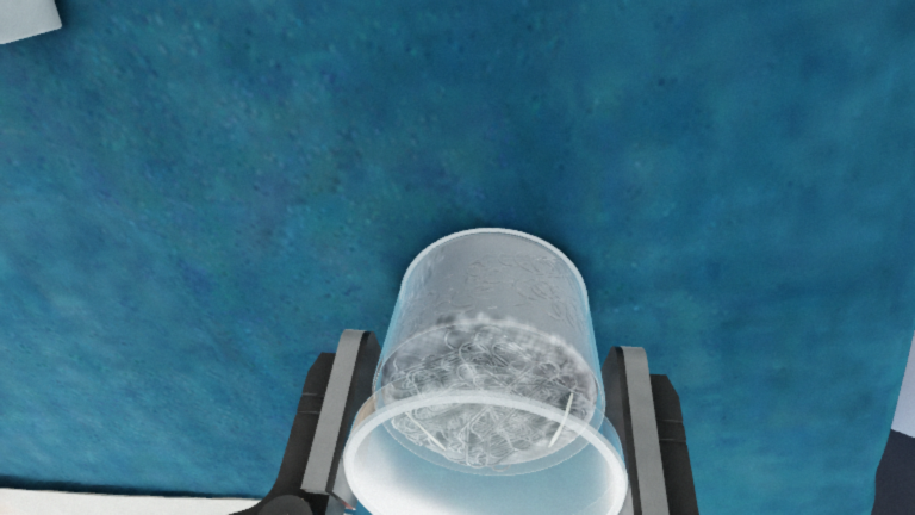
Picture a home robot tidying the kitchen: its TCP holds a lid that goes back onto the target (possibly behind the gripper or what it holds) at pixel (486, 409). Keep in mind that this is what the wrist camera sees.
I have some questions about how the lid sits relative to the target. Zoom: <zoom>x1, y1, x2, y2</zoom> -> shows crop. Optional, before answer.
<zoom>260, 95, 680, 515</zoom>
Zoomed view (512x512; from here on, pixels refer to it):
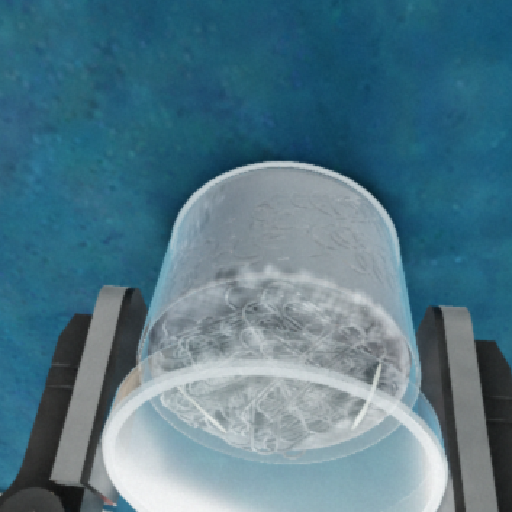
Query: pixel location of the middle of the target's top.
[275, 383]
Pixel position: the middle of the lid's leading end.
[272, 442]
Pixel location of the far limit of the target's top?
[270, 466]
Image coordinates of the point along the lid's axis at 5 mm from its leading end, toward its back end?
[270, 468]
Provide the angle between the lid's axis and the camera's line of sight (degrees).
57
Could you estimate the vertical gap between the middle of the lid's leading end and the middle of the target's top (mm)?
15.3
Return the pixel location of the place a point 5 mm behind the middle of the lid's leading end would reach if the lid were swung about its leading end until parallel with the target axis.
[270, 467]
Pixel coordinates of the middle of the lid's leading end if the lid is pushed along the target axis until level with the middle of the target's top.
[276, 375]
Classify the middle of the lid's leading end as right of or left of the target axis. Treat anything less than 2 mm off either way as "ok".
ok
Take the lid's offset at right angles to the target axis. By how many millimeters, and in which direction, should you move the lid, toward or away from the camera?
2.6 mm away from the camera
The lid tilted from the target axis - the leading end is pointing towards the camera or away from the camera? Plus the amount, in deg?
1° towards
